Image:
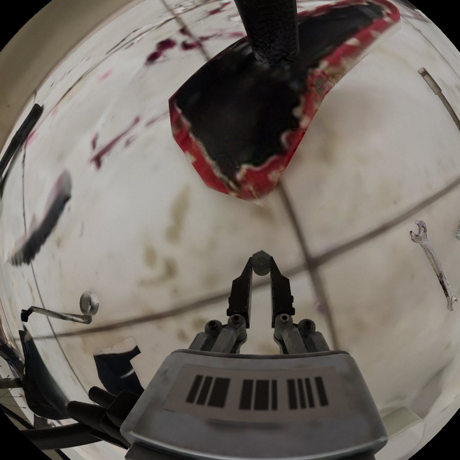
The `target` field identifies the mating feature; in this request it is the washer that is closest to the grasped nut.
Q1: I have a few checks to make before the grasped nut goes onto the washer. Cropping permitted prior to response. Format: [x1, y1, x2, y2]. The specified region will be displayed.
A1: [220, 190, 320, 290]
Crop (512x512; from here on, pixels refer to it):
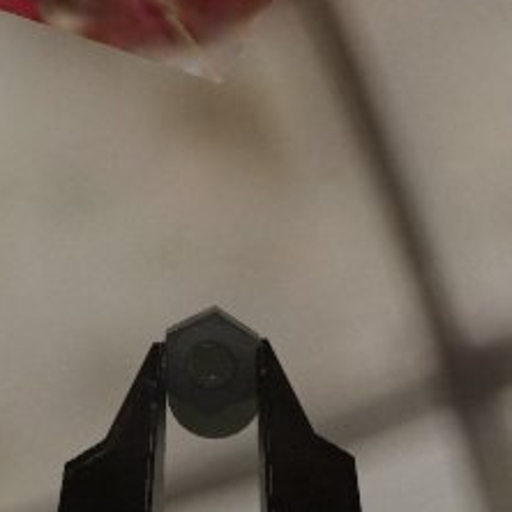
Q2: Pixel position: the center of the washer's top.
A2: (214, 392)
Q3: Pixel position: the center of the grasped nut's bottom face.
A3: (211, 356)
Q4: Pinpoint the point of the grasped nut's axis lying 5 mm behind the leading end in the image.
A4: (211, 362)
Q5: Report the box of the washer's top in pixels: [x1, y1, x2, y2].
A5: [166, 345, 262, 439]
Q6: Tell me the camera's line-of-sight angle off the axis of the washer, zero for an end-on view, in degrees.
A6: 10
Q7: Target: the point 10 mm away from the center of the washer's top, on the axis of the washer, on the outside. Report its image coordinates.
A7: (212, 403)
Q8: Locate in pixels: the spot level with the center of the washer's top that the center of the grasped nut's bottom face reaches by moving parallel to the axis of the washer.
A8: (211, 355)
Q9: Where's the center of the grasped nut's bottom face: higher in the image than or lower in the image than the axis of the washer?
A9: higher
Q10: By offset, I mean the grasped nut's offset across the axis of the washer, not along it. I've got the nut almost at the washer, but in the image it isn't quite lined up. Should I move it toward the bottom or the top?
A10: bottom
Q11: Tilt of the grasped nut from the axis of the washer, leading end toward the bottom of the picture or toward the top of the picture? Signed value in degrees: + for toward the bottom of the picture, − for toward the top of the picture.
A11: -4
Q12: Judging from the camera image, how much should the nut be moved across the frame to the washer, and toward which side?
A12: 1 mm toward the right
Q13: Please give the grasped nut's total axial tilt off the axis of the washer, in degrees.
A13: 4
